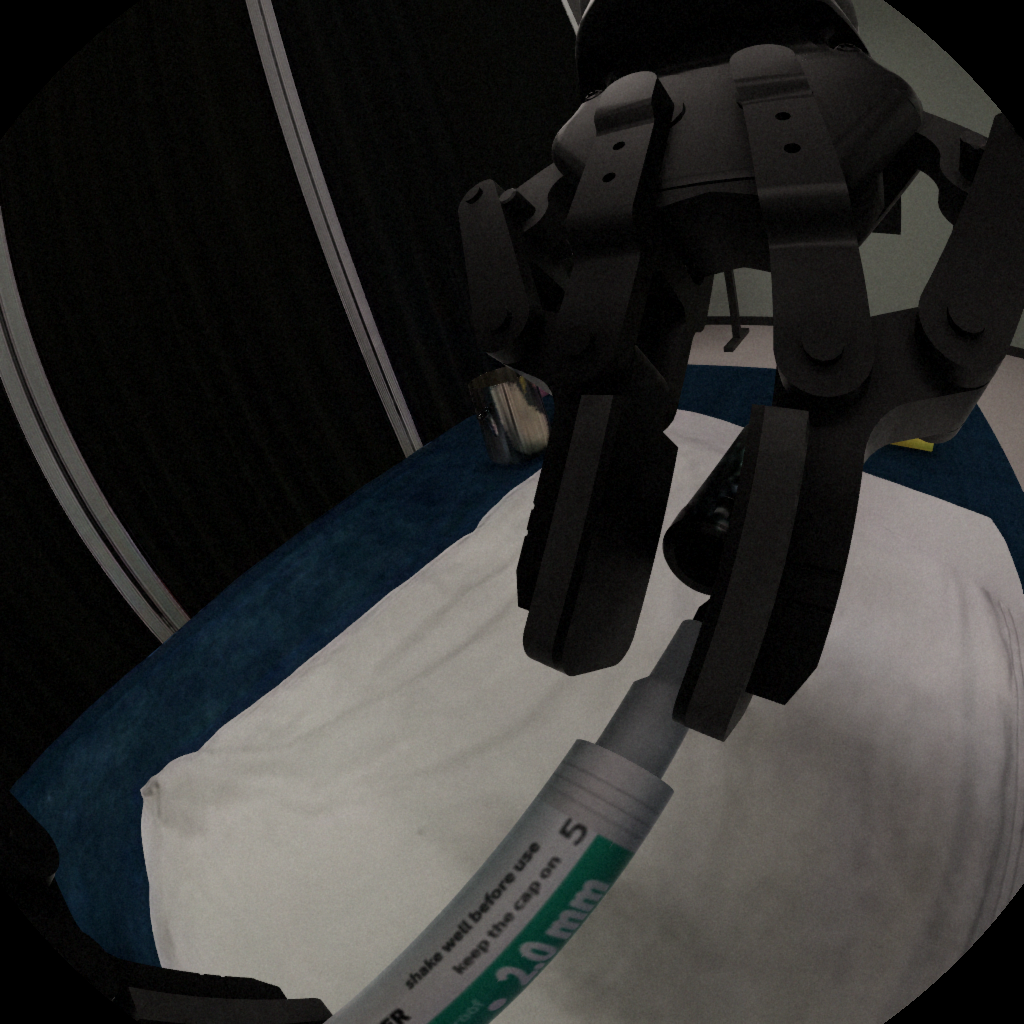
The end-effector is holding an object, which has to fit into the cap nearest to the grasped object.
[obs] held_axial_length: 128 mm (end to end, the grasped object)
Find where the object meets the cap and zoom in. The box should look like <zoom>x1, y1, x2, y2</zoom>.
<zoom>490, 430, 790, 730</zoom>
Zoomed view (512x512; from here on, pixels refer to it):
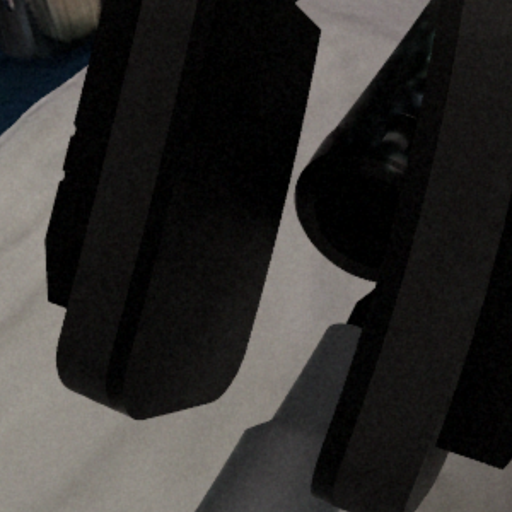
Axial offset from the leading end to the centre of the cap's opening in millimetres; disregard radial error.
1 mm
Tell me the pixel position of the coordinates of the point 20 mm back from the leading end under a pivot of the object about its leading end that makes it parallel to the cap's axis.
[293, 448]
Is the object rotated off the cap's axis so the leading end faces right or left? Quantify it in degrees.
left, 3°
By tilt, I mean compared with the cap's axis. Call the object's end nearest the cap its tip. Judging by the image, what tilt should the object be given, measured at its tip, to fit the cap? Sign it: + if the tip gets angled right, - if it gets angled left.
3°
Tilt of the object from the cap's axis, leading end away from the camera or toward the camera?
toward
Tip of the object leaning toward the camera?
Yes
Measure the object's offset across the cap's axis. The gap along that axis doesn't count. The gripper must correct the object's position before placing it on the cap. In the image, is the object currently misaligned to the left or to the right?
To the right
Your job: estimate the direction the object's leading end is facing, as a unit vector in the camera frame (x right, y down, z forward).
[0.58, -0.67, 0.46]
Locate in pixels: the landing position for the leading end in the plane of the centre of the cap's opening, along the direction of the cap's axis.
[385, 283]
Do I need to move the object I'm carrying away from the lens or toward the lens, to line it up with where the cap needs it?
I need to move it toward the lens.
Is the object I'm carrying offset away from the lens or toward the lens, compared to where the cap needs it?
It's offset away from the lens.
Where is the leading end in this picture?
[381, 291]
